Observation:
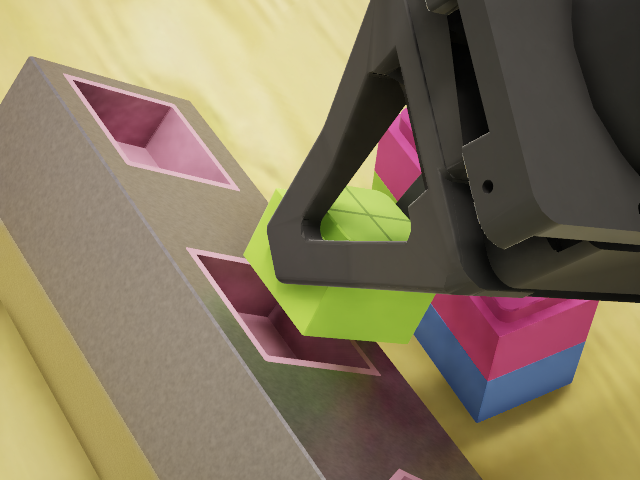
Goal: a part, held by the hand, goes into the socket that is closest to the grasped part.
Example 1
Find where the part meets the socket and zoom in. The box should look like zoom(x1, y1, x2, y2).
zoom(100, 100, 480, 480)
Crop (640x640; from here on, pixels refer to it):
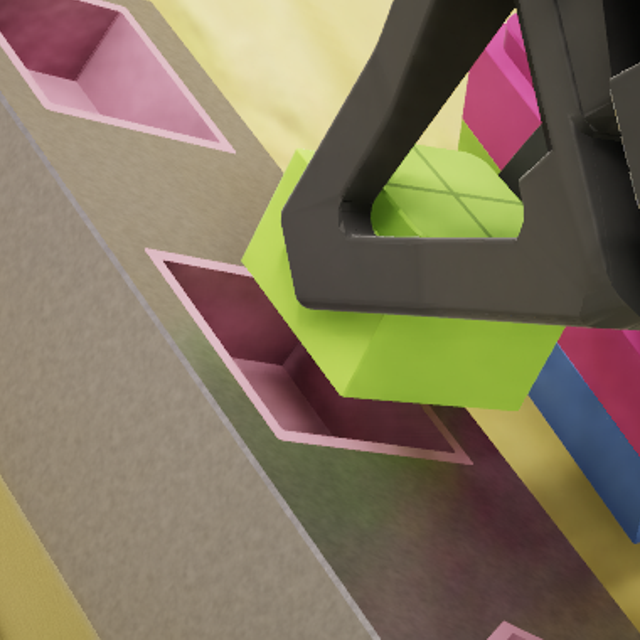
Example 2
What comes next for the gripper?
Tilt the part's tail end 7° to the right and 3° further from the camera, pivoting on its leading end. Turn it 5° anticlockwise, as seen from its tail end. Move the part 6.1 mm to the left and 6.7 mm nearer to the camera. Then guide it straight in.
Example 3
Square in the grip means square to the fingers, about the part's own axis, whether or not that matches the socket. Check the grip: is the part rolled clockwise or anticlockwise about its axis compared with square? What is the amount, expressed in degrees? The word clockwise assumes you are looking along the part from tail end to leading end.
Clockwise, 5°
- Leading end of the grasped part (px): (379, 335)
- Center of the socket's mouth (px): (310, 357)
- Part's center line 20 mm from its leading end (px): (440, 219)
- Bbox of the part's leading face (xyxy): [239, 259, 519, 411]
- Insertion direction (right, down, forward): [-0.54, 0.76, 0.36]
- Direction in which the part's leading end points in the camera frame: [-0.42, 0.81, 0.40]
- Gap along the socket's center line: 6.0 mm
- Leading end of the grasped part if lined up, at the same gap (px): (333, 324)
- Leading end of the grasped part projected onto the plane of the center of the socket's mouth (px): (356, 367)
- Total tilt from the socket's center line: 8°
